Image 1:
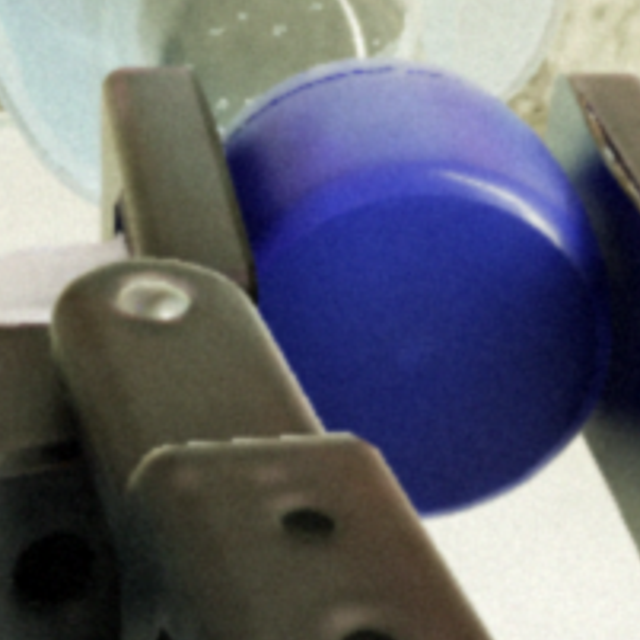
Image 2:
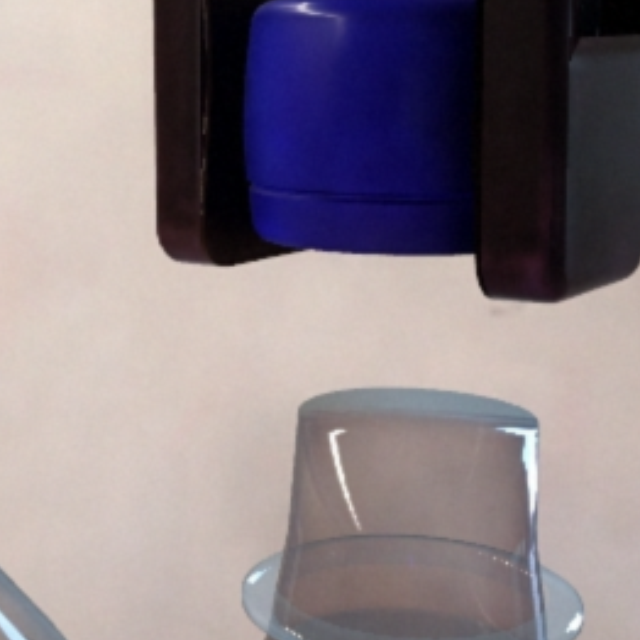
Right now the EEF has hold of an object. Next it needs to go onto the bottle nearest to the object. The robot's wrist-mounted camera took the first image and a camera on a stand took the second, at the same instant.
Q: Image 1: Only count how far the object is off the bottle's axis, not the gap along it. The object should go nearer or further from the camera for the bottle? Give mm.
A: Nearer, 2.3 mm.
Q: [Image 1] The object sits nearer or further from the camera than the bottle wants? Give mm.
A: Further, 2.3 mm.
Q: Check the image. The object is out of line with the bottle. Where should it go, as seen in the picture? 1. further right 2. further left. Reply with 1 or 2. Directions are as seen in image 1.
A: 2
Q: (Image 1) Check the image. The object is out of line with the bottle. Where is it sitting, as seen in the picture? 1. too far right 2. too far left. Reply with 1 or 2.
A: 1
